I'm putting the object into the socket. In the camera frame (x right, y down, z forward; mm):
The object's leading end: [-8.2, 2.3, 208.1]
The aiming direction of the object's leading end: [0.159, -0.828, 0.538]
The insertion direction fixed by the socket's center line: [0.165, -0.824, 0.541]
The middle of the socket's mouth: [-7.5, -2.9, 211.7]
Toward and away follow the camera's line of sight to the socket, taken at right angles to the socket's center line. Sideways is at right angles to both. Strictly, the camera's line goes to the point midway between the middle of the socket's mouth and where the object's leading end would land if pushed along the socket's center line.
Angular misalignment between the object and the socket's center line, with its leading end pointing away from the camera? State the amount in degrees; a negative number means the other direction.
0
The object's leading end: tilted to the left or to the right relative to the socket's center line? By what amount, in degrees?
0 degrees
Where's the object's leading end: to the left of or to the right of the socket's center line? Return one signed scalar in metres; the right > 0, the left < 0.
0.000
